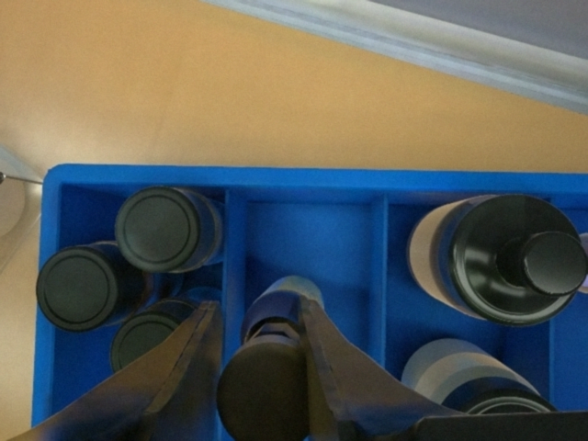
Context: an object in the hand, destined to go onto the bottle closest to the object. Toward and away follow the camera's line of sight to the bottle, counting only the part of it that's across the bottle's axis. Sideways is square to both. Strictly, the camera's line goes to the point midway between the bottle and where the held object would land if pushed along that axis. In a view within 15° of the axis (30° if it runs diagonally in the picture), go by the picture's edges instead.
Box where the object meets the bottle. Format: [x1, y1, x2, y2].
[180, 291, 330, 441]
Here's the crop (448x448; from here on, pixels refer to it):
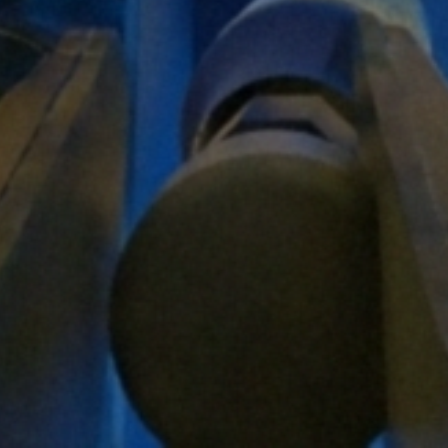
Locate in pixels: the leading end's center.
(273, 272)
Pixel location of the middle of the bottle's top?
(275, 205)
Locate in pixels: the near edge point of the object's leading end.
(322, 138)
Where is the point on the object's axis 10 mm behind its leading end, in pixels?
(270, 295)
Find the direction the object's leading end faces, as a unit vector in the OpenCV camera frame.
[-0.03, 0.13, 0.99]
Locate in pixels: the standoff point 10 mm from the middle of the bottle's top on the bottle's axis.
(265, 229)
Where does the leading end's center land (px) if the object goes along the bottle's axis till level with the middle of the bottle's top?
(297, 201)
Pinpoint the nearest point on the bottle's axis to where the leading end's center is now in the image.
(246, 277)
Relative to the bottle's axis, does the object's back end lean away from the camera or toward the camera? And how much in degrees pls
6.6° toward
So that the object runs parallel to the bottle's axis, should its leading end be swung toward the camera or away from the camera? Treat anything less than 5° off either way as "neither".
toward
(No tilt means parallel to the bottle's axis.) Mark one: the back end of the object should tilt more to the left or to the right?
left
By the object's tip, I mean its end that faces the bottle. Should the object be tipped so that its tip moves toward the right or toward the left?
Its tip should move toward the right.
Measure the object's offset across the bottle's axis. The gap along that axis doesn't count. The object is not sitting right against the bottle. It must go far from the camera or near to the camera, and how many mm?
Far from the camera, by 1.4 mm.
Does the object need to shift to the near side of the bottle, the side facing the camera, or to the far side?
far
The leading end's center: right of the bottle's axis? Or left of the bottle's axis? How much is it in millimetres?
2.2 mm right
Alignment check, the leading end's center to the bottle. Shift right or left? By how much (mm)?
2.2 mm left
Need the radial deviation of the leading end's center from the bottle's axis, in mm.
2.6
